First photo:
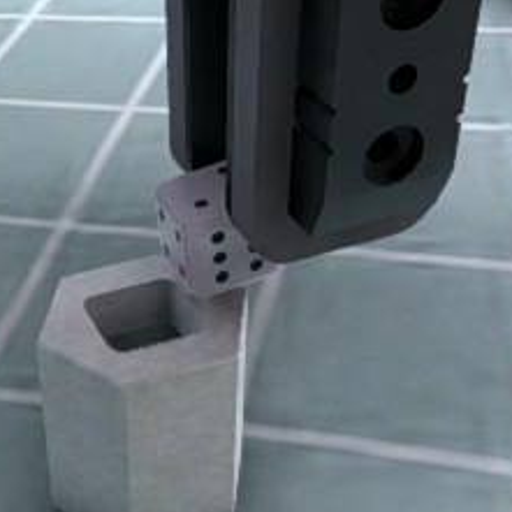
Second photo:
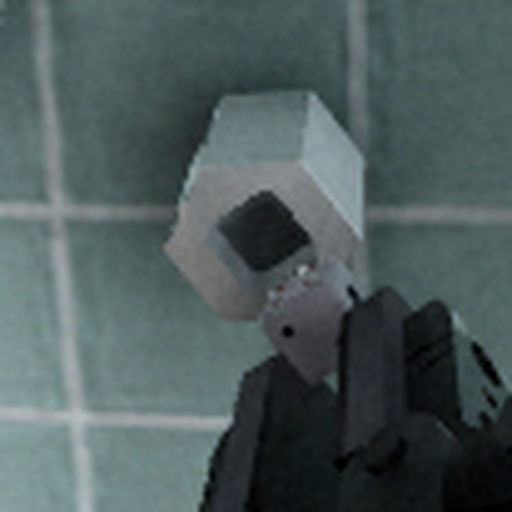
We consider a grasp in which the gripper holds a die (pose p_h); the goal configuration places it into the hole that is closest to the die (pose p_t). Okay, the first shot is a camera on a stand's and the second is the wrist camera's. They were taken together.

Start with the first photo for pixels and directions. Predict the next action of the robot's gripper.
Tilt the die's tail end 5.8 degrees to the right and 2.6 degrees away from the viewer, pivoting on its leading end. Move the die 9 mm to the left and 7 mm toward the viewer. Then slide it straight in.
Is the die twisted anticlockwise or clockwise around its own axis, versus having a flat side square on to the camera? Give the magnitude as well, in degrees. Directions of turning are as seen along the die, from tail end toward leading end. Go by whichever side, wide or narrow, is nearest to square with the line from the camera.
anticlockwise, 20.5 degrees
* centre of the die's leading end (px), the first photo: (221, 266)
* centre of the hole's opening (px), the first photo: (143, 314)
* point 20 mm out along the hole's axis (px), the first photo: (139, 163)
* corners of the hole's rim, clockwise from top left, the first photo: (78, 299), (171, 275), (212, 329), (113, 355)
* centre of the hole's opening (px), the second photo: (261, 244)
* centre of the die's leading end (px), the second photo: (324, 302)
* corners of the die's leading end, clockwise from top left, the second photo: (265, 290), (334, 248), (383, 314), (314, 355)
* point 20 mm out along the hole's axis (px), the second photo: (247, 316)
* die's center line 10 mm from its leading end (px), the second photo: (316, 333)
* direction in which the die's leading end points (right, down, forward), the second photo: [0.03, -0.19, 0.98]
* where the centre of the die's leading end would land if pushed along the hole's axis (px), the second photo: (325, 295)
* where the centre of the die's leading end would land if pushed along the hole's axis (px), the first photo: (220, 281)
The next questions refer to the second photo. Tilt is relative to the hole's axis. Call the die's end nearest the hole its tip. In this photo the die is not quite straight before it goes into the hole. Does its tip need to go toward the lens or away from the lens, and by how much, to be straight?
Toward the lens, 4.6°
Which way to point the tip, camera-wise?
Toward the camera.
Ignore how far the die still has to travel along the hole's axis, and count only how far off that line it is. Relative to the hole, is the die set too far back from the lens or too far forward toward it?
Too far back from the lens, 6 mm.
